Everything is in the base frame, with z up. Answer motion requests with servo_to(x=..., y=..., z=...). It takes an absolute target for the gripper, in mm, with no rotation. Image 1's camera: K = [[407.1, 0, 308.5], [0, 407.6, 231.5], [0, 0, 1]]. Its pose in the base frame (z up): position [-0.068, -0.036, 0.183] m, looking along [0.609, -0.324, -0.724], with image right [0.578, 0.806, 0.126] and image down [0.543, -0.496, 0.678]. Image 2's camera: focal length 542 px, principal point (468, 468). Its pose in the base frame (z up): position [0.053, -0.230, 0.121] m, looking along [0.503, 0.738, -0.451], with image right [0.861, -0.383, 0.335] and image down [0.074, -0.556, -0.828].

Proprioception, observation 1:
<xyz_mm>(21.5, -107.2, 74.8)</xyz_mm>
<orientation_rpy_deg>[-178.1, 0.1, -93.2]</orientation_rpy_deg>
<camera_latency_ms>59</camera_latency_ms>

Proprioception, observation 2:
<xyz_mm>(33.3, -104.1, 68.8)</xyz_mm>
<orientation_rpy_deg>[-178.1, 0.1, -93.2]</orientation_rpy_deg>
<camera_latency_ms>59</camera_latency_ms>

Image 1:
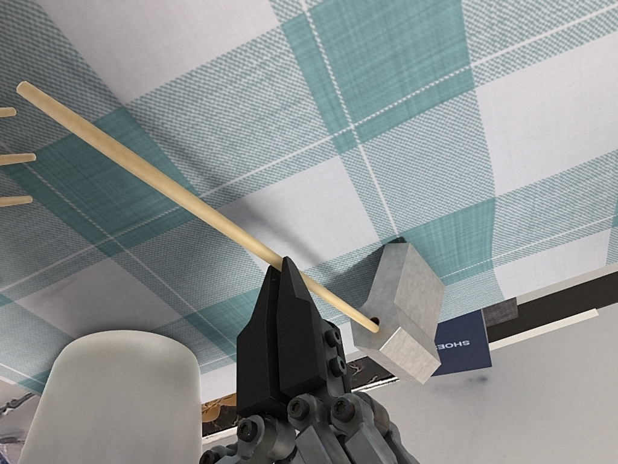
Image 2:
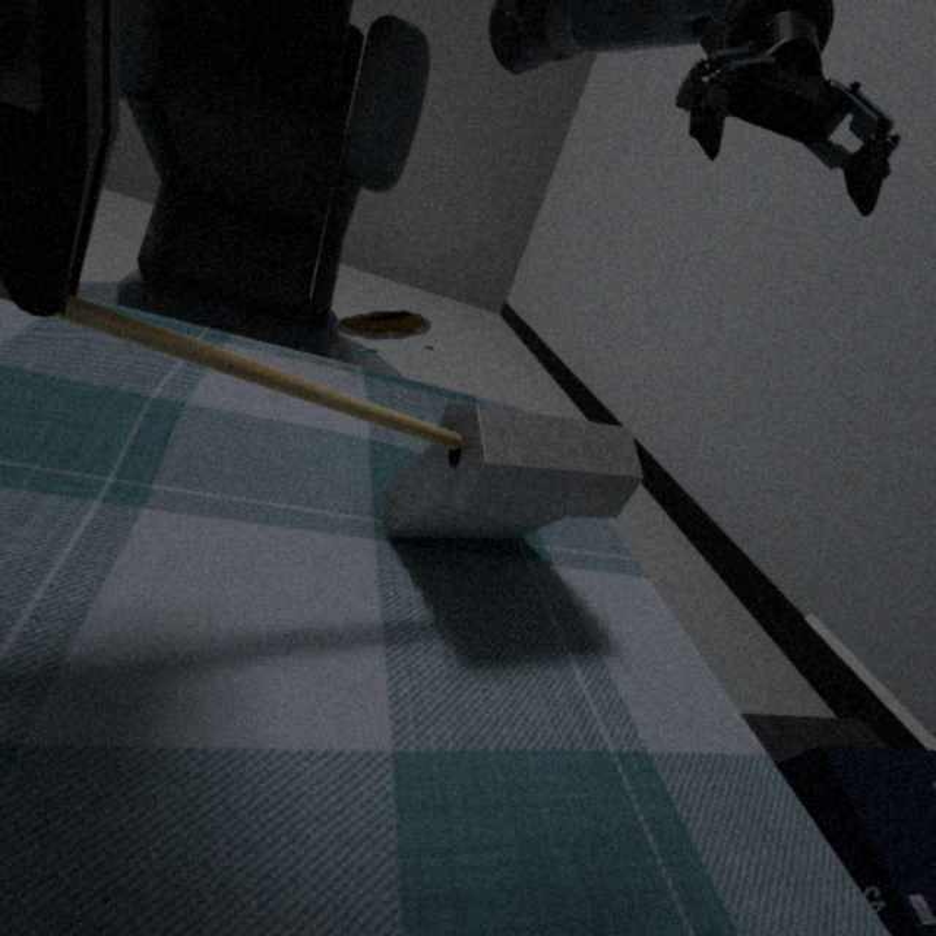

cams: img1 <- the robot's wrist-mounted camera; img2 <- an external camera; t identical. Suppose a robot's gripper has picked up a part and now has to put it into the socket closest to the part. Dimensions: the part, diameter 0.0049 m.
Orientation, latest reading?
[-178.1, 0.1, -93.2]

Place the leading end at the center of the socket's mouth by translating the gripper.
servo_to(x=33.7, y=-104.2, z=64.6)

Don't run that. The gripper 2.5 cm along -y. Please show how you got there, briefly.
Now at (33.3, -104.1, 68.8)
Move by (0.0, -25.0, 0.0)
x: 33.3 + 0.0 = 33.3
y: -104.1 - 25.0 = -129.1
z: 68.8 + 0.0 = 68.8
Final answer: servo_to(x=33.3, y=-129.1, z=68.8)

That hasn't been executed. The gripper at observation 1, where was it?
(21.5, -107.2, 74.8)

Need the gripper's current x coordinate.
33.3 mm
